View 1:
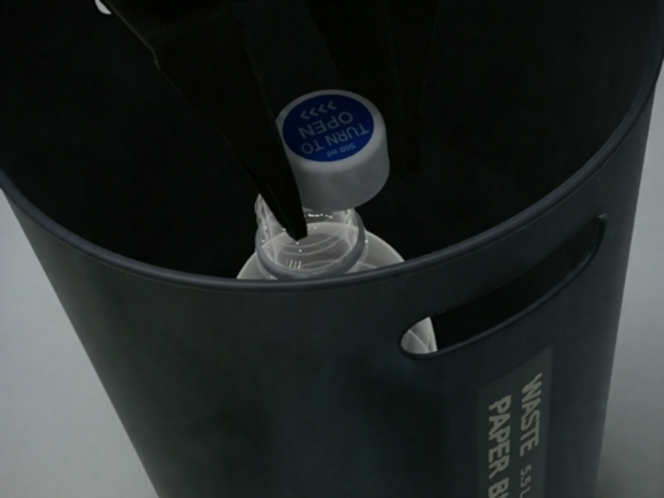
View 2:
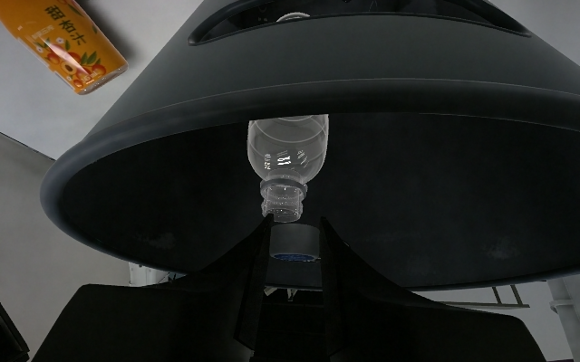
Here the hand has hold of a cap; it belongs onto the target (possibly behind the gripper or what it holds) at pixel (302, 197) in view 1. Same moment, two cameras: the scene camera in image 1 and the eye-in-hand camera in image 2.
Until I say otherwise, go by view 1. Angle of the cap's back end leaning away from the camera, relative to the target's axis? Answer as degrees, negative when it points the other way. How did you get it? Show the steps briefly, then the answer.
If it were straight, the cap would be seen about 45° from end-on
It's seen about 42° from end-on
Its back end leans 45 - 42 = 3° closer to the camera, so its leading end points farther from the camera
Answer: -3
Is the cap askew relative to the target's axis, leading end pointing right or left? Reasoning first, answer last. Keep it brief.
Leading end at x=332, y=168
10 mm back along its center line: x=329, y=144
If it were straight, that would be at x=328, y=142
The difference has a component of 1.1 px right
At about 3.73 px/mm, that's 1.1 / 3.73 = 0.3 mm
Its back end leans asin(0.3 / 10) = 2° that way, so its leading end points left
Answer: left
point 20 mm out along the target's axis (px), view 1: x=292, y=146
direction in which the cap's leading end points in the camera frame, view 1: [0.08, 0.62, 0.78]
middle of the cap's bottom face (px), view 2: x=295, y=230
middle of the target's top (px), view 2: x=281, y=215
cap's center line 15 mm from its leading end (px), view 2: x=294, y=254
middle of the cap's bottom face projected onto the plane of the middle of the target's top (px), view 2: x=295, y=218
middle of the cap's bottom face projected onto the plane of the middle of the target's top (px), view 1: x=336, y=189
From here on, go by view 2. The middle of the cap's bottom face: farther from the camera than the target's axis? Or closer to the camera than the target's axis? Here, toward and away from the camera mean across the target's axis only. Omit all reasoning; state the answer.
farther
